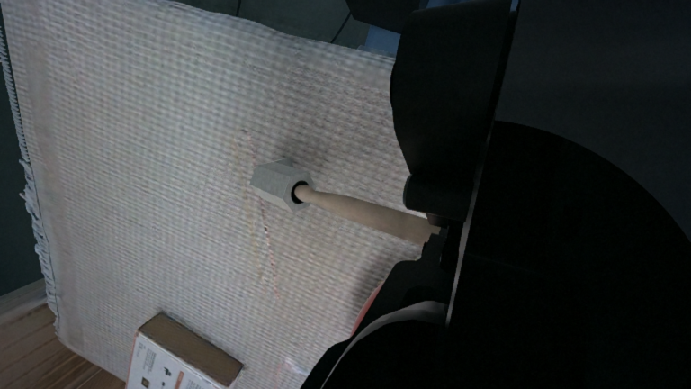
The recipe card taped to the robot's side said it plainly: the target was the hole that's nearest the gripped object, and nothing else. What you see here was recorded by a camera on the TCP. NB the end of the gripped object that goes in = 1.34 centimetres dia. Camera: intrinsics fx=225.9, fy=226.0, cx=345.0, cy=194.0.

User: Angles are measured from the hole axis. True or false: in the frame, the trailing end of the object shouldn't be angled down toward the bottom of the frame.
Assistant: False
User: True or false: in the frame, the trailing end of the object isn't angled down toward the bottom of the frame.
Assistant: True
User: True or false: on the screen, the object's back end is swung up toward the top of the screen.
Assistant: True
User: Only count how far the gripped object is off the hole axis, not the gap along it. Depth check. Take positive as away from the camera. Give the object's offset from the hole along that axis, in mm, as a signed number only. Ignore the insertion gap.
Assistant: -5.5
